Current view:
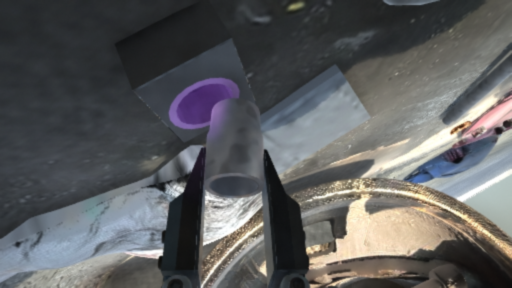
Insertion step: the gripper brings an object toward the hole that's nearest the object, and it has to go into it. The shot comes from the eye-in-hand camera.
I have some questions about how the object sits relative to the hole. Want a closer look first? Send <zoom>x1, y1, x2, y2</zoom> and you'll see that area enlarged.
<zoom>110, 50, 320, 260</zoom>
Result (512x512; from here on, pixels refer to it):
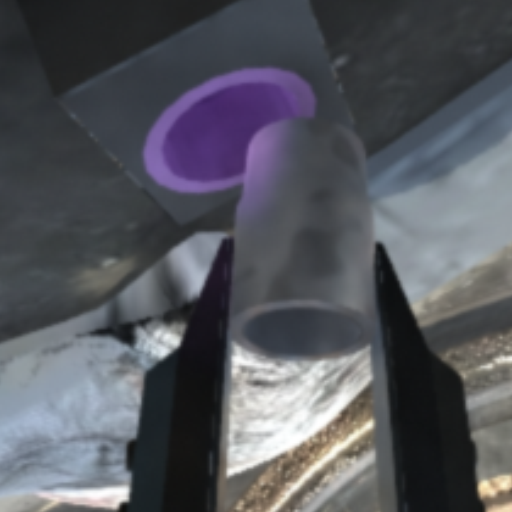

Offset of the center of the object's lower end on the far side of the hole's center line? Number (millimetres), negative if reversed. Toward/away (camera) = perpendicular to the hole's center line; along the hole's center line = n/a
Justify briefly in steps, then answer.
Leading end at (306, 154), hole at (232, 134)
Gap along the axis ≈ 13.0 mm
Pushed straight in, it lands at (281, 107)
Its miss has a component of 1.4 px toward the camera
Scale that way ≈ 2.76 px/mm
Offset = 1.4 / 2.76 = 0.5 mm
Answer: -0.5

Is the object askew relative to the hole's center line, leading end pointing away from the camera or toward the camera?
Away

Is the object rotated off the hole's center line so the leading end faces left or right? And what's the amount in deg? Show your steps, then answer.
Leading end at (306, 154)
30 mm back along its center line: (303, 283)
If it were straight, that would be at (371, 272)
The difference has a component of 65.5 px left
At about 5.32 px/mm, that's 65.5 / 5.32 = 12.3 mm
Its back end leans asin(12.3 / 30) = 24° that way, so its leading end points right
Answer: 24 degrees right
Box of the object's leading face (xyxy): [248, 117, 364, 186]
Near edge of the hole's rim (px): (208, 94)
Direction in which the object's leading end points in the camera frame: [-0.01, -0.85, 0.52]
